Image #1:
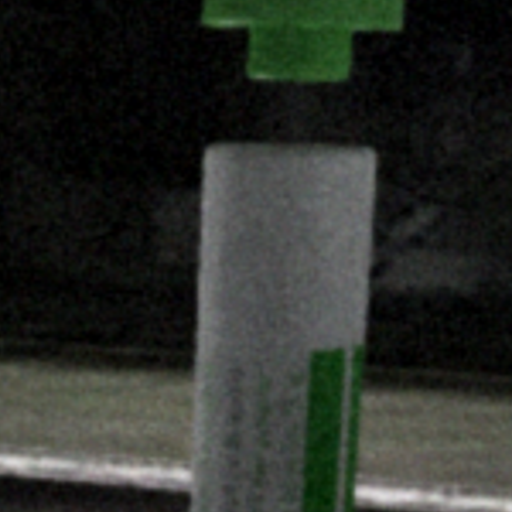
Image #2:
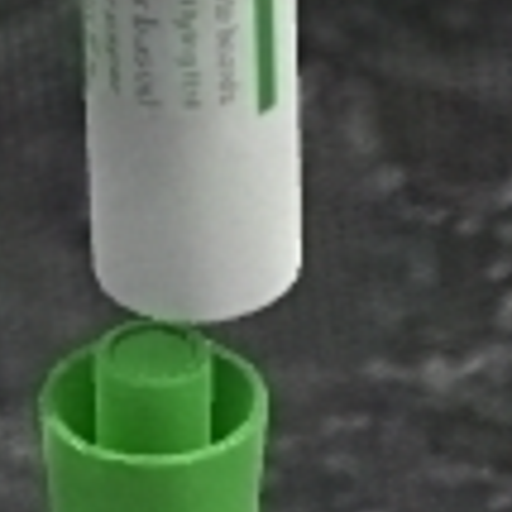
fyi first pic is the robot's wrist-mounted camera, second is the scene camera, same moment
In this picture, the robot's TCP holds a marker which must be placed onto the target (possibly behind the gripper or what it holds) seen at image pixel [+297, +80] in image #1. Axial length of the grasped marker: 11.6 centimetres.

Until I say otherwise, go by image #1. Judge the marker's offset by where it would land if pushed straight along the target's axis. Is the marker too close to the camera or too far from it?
Too far
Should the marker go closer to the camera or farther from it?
Closer
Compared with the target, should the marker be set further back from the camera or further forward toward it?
Further forward
